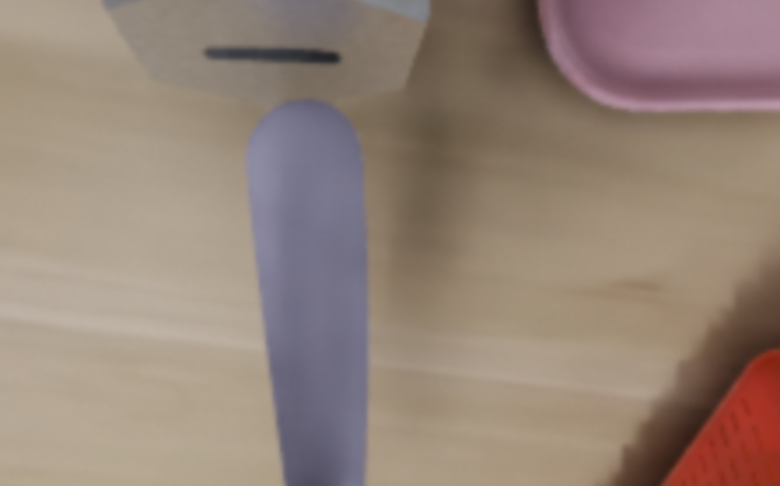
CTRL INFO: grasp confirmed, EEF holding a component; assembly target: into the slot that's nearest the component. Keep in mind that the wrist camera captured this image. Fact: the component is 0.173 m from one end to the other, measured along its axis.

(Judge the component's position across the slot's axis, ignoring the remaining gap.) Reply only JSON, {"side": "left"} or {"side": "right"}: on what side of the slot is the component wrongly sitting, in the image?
{"side": "right"}
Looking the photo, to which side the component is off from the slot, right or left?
Right
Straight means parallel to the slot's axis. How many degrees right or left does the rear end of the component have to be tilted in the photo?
4° left.
